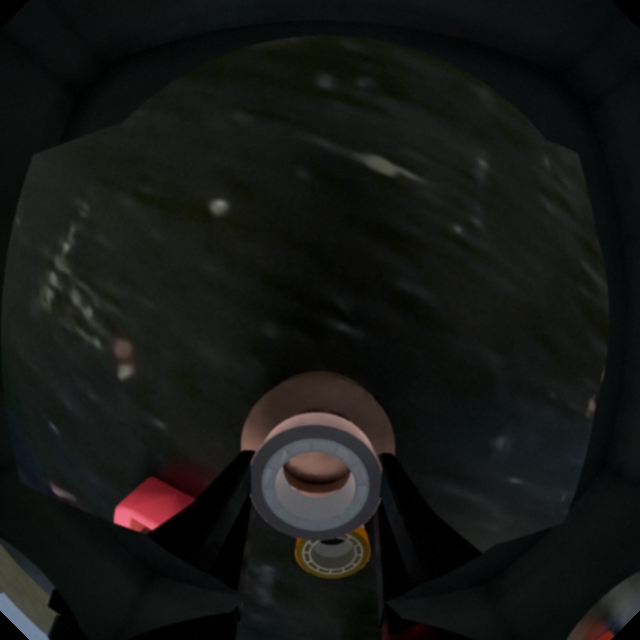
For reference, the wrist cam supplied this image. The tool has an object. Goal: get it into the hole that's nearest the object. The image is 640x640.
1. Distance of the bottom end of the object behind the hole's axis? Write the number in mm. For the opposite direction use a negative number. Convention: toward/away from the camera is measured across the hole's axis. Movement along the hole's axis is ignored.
-6.1
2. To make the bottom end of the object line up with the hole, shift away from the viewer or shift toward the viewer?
Away
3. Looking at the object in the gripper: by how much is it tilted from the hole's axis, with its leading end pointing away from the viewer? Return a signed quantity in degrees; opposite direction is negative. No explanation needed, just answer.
0
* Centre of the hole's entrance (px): [317, 452]
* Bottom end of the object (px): [316, 468]
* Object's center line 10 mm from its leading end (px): [315, 479]
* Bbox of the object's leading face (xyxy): [259, 412, 375, 516]
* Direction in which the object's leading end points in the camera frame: [0.02, 0.11, 0.99]
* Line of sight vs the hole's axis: 20°
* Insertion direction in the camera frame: [0.02, 0.10, 0.99]
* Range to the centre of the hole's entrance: 14.9 cm
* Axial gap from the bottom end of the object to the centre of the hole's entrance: 34.4 mm
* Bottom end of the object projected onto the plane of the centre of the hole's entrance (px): [319, 441]
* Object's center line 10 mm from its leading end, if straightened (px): [315, 479]
